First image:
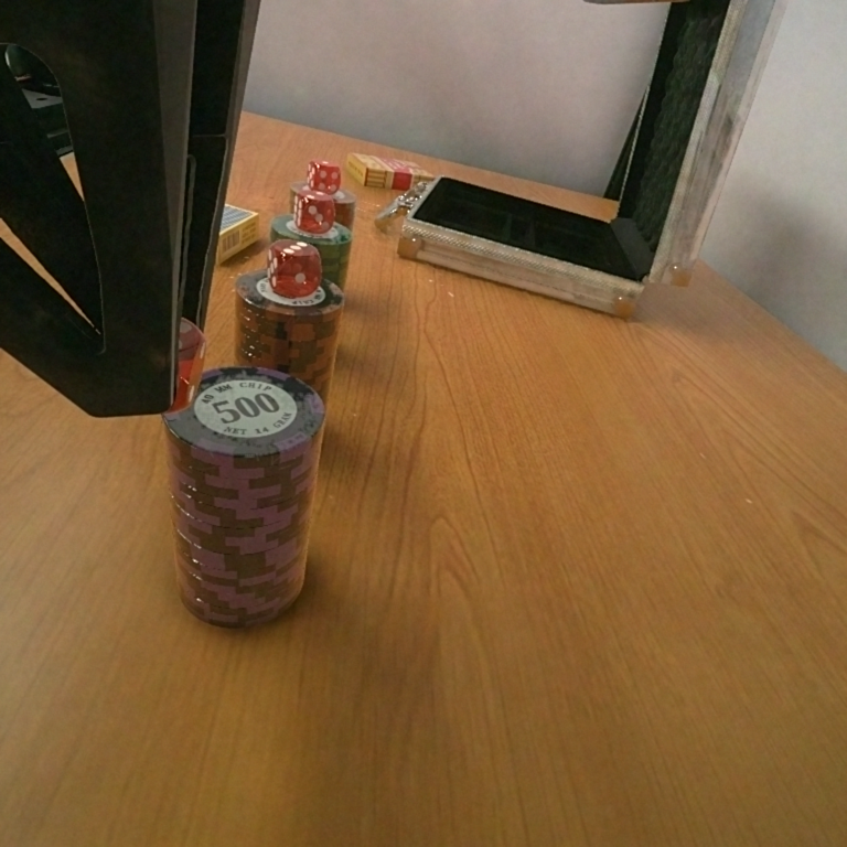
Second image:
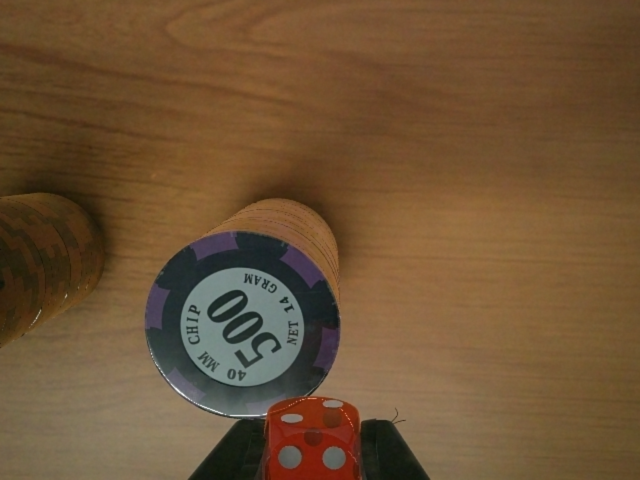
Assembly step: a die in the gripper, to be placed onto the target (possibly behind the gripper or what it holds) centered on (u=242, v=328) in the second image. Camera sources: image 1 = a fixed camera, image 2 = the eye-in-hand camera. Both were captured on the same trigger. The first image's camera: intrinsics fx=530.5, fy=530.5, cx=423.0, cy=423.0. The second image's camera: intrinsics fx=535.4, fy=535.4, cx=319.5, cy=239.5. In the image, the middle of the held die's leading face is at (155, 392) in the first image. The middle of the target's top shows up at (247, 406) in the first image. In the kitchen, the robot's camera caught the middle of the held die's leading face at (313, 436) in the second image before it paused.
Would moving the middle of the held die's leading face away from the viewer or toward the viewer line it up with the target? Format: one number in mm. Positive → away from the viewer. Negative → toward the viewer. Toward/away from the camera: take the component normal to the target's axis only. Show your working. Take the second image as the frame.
The second image: leading end at (313, 436), target at (242, 328)
The first image: leading end at (155, 392), target at (247, 406)
Let g be the gap along the axis, d the offset away from the second image's camera, and s the offset to the right in the second image
s ≈ 18.2 mm
In the second image it looks 12.2 mm out along the axis: 0.35 g + 0.91 d - 0.22 s = 12.2
In the first image it looks 2.2 mm out along the axis: 0.8 g + 0.22 d - 0.55 s = 2.2
Solving: g = 11.6 mm, d = 13.3 mm
Answer: -13.3
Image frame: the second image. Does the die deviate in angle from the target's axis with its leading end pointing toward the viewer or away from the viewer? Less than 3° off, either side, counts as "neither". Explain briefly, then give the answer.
Leading end at (313, 436)
10 mm back along its center line: (312, 461)
If it were straight, that would be at (311, 468)
The difference has a component of 6.2 px toward the viewer
At about 5.51 px/mm, that's 6.2 / 5.51 = 1.1 mm
Its tail end leans asin(1.1 / 10) = 6° that way, so its leading end points away from the viewer
Answer: away
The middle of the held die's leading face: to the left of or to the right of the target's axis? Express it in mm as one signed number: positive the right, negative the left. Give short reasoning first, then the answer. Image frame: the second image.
Leading end at (313, 436), target at (242, 328)
Gap along the axis ≈ 11.7 mm
Pushed straight on, it lands at (315, 407)
Its miss has a component of 89.0 px to the right
Scale that way ≈ 4.88 px/mm
Offset = 89.0 / 4.88 = 18.2 mm
Answer: 18.2
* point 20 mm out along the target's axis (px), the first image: (249, 338)
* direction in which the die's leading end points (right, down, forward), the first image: [-0.33, 0.76, 0.56]
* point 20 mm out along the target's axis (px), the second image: (222, 367)
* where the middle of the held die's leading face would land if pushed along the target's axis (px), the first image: (159, 434)
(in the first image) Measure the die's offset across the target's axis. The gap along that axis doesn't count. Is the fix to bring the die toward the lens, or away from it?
Away from the lens, 10.4 mm.
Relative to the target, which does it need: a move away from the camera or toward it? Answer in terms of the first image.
away
